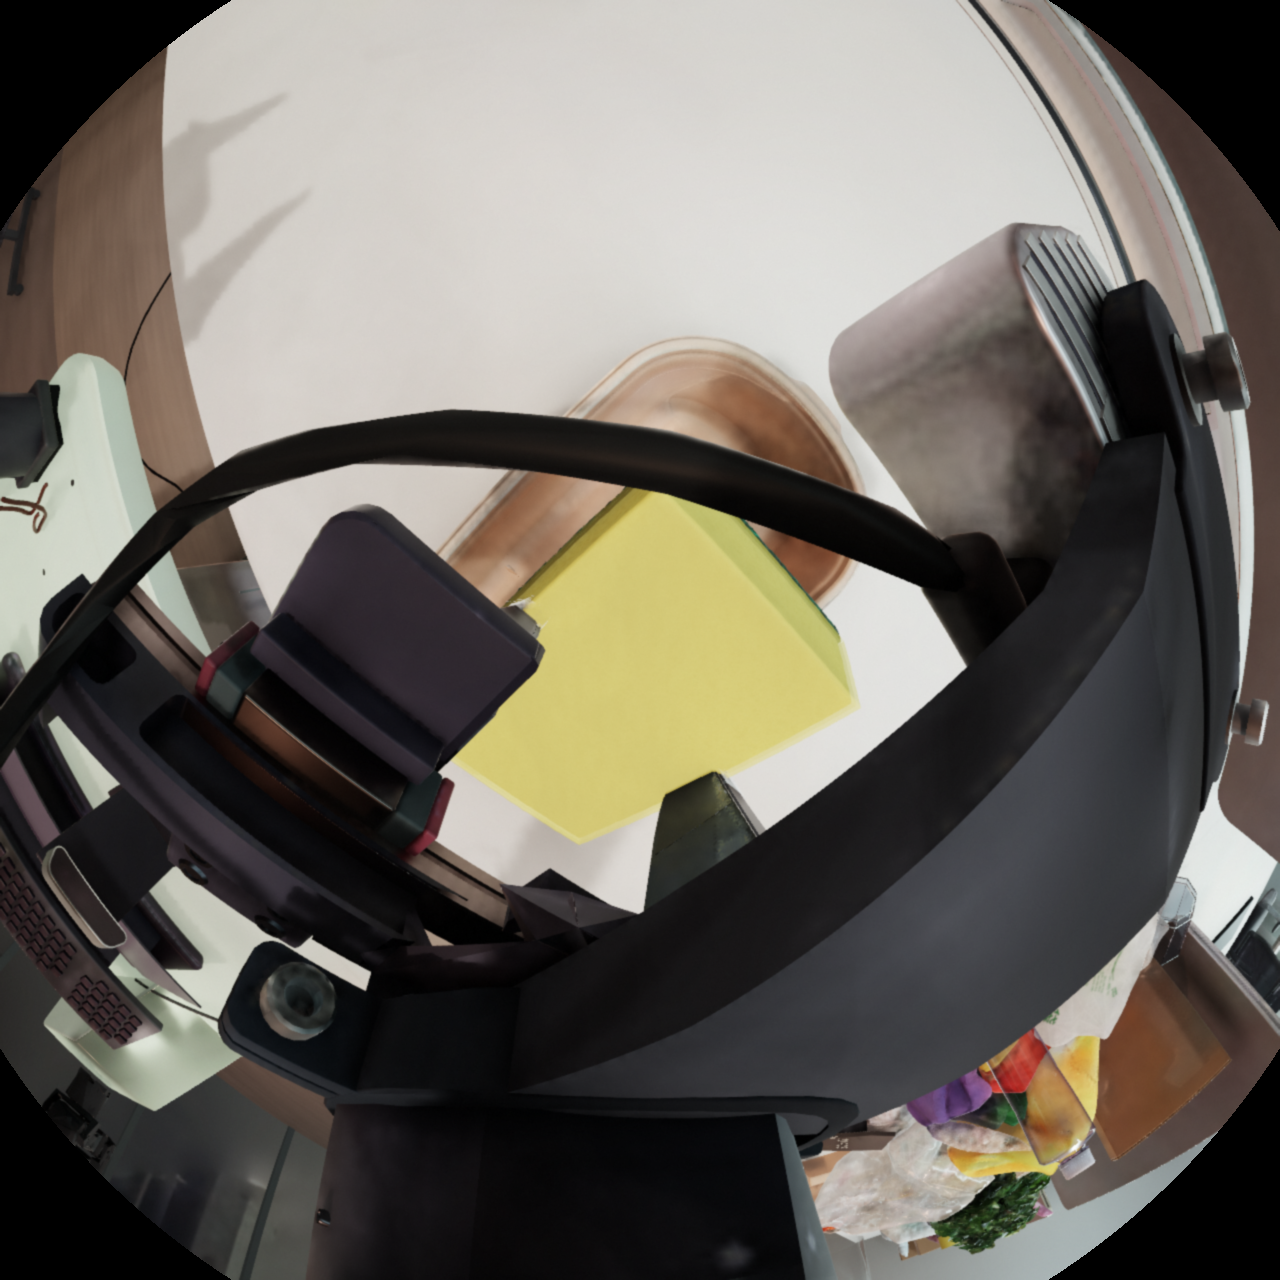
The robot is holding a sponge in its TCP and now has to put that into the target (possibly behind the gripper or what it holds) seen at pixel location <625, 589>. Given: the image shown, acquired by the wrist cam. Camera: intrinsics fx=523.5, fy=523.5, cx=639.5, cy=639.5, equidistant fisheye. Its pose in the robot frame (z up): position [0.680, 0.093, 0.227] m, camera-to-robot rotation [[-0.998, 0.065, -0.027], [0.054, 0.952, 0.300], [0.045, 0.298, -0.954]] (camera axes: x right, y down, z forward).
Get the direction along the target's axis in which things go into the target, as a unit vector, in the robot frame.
[0.00, 0.00, -1.00]

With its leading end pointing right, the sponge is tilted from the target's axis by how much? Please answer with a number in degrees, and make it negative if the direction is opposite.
10

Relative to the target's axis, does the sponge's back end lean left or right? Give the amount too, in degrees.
10° left

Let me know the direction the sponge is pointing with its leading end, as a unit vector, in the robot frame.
[-0.20, -0.32, -0.93]

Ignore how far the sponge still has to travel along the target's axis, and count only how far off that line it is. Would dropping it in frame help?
No

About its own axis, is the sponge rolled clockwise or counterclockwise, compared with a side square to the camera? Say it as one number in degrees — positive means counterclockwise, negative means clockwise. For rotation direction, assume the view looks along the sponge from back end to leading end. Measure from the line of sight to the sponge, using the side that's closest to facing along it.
-32

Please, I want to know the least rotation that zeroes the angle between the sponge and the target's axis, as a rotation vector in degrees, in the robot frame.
[19, -12, 0]

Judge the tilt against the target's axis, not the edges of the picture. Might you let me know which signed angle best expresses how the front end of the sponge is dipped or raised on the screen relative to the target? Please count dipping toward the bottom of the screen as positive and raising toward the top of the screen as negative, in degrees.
-19°

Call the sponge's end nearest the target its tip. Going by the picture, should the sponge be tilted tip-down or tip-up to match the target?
tip-down

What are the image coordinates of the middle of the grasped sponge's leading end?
[625, 644]

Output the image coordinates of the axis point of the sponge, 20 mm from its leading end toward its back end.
[613, 689]

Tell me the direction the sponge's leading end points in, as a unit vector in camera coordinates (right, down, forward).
[0.14, -0.59, 0.79]

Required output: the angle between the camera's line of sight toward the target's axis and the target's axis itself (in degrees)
12

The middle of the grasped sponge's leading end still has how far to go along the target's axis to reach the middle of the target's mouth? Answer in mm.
Unclear when looking along the axis: probably 17 to 36 mm. A side view would settle it.

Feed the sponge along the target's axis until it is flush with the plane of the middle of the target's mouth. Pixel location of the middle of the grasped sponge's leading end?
[623, 619]

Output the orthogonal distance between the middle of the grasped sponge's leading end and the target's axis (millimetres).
11
